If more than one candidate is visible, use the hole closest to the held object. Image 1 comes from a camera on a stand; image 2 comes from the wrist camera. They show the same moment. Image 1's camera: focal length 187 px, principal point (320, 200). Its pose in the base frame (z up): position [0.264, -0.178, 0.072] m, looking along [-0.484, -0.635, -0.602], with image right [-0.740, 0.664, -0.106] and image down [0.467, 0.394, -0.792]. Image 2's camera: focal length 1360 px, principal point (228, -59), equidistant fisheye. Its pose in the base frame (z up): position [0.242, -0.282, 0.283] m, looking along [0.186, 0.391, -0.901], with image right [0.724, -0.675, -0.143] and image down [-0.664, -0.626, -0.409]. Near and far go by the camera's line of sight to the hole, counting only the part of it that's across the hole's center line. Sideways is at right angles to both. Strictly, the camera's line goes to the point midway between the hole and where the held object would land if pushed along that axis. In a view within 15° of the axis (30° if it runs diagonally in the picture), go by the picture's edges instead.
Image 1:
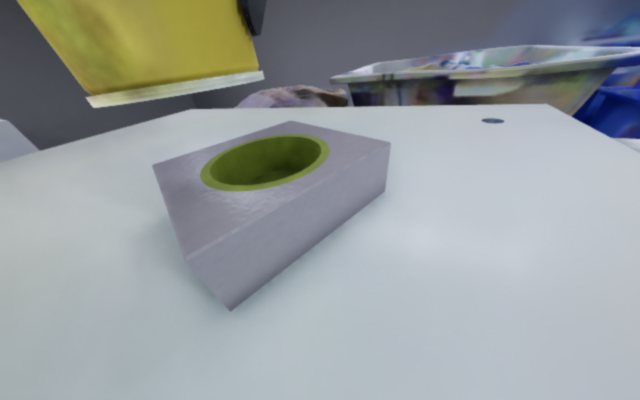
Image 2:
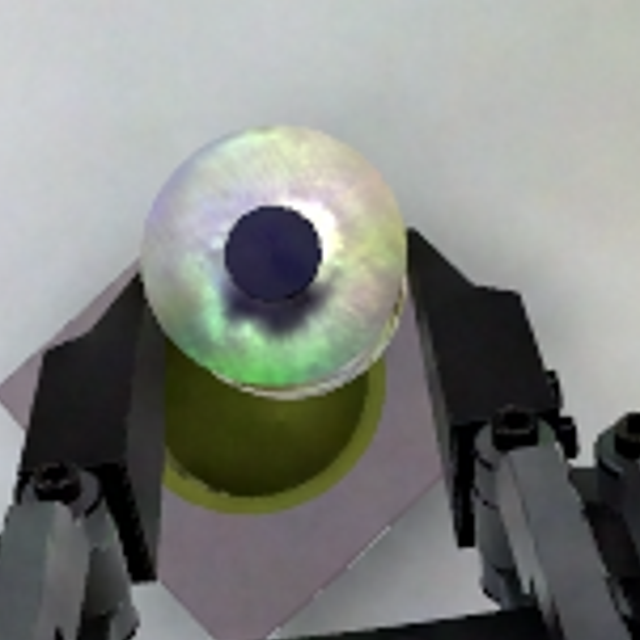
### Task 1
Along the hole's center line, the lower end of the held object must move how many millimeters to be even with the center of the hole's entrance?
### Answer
24.5 mm
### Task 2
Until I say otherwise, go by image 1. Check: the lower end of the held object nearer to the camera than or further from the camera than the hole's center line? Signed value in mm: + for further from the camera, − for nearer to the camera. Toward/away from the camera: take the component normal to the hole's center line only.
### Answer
-7.7
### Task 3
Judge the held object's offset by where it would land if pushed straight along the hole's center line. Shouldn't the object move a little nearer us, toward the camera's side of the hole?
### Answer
No
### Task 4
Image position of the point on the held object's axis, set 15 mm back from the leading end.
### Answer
(153, 8)
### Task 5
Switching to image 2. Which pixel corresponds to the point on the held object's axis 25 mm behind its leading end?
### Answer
(274, 256)
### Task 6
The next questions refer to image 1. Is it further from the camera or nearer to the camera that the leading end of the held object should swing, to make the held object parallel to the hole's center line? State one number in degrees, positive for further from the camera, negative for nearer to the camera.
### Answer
1
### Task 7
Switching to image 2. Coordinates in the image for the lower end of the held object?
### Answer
(288, 283)
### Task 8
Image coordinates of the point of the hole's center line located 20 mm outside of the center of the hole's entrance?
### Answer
(232, 369)
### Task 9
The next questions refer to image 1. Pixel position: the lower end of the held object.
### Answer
(191, 90)
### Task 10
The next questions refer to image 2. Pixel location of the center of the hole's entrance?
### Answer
(248, 381)
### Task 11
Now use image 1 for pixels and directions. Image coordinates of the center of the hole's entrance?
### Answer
(267, 155)
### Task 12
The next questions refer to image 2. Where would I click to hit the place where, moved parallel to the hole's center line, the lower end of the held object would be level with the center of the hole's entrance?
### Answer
(302, 306)
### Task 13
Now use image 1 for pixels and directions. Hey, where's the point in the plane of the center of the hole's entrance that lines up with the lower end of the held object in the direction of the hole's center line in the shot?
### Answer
(229, 174)
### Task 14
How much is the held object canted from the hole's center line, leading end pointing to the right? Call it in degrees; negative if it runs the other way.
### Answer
1
